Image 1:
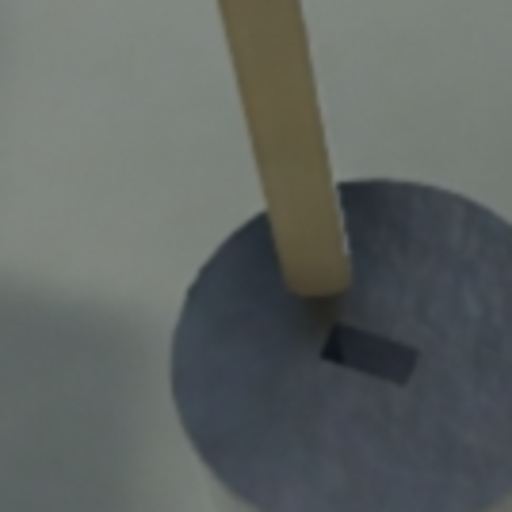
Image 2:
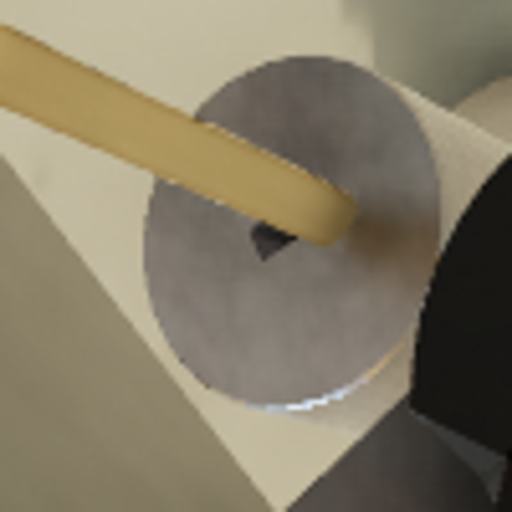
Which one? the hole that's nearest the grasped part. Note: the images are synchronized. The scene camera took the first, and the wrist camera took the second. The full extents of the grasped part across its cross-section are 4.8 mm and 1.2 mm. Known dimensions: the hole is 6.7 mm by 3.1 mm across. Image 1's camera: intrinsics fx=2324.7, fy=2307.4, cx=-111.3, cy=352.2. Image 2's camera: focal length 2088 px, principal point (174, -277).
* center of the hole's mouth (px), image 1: (369, 353)
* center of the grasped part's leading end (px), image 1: (320, 289)
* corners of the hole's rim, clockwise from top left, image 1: (334, 321), (421, 350), (405, 387), (318, 357)
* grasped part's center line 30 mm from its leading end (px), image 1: (276, 78)
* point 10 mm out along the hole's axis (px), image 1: (363, 298)
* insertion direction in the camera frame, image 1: [0.23, 0.39, 0.89]
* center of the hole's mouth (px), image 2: (286, 225)
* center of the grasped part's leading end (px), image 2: (344, 224)
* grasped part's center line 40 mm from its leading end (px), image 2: (69, 96)
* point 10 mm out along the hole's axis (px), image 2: (221, 198)
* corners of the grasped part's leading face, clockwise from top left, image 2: (354, 196), (365, 204), (334, 252), (324, 243)
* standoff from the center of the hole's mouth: 0.9 mm
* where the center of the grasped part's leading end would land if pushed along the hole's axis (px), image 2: (349, 226)
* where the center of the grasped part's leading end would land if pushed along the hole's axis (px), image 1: (321, 293)
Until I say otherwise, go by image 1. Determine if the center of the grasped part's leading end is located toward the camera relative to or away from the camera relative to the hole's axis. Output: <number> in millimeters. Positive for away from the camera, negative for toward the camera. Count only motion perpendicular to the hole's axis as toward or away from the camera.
5.4
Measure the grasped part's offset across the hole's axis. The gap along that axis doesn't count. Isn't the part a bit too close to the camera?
No
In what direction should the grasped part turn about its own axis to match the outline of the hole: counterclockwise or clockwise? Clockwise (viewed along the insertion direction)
clockwise
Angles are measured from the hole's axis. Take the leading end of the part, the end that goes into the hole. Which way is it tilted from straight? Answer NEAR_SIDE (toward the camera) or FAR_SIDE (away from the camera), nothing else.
NEAR_SIDE
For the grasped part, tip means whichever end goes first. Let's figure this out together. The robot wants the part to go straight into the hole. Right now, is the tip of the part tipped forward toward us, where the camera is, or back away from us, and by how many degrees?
Forward toward us, 2 degrees.
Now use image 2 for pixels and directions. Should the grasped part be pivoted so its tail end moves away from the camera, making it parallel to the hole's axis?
yes
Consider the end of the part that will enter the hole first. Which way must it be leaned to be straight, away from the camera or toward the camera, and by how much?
Toward the camera, 2°
